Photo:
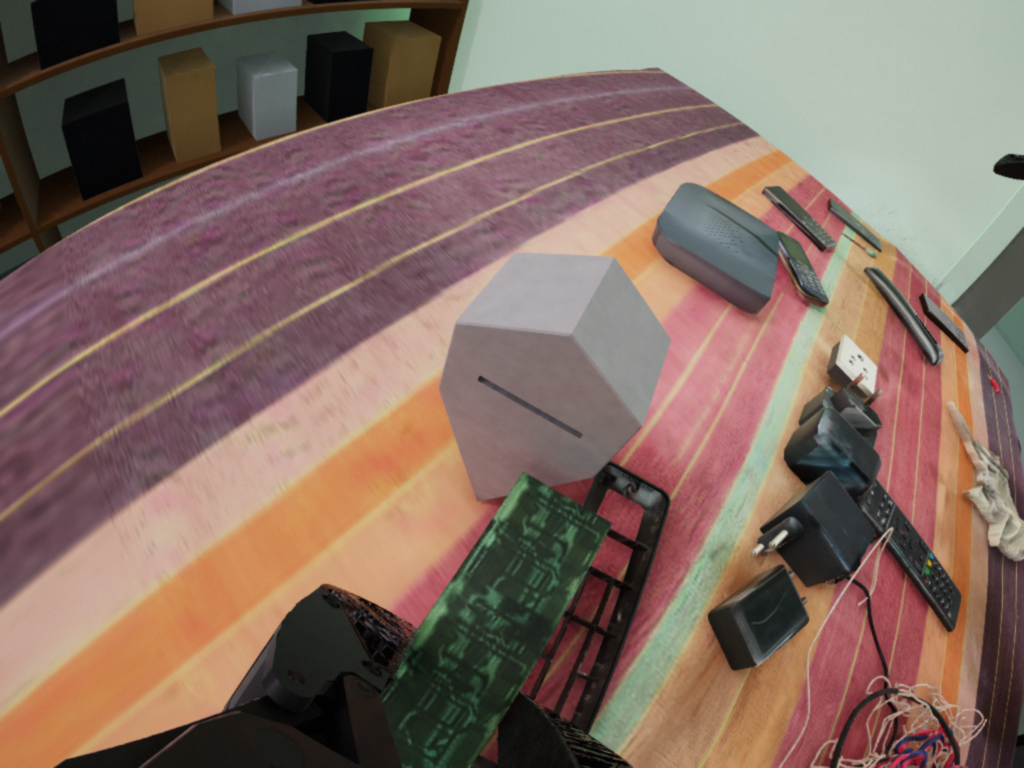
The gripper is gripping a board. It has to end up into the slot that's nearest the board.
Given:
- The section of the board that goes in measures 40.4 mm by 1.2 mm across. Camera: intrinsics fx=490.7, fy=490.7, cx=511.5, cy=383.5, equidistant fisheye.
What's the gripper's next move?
Swing the board's back end 4.3° right and 3.2° toward the camera, pivoting on its leading end. Roll it 5.6° clockwise, as seen from its back end. Move the board 27.5 mm left and 28.4 mm toward the camera. Then push it straight in.
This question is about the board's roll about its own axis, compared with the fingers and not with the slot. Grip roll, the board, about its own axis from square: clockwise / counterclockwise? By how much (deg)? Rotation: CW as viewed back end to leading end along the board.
Counterclockwise, 9.1°
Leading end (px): (567, 497)
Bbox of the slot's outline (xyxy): [477, 375, 584, 439]
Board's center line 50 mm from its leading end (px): (502, 607)
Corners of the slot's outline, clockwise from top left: (479, 375), (584, 434), (580, 439), (477, 380)
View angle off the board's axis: 63.9°
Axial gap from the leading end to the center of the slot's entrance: 10.0 mm
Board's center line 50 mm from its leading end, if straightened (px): (513, 611)
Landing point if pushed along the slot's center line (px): (576, 477)
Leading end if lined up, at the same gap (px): (518, 427)
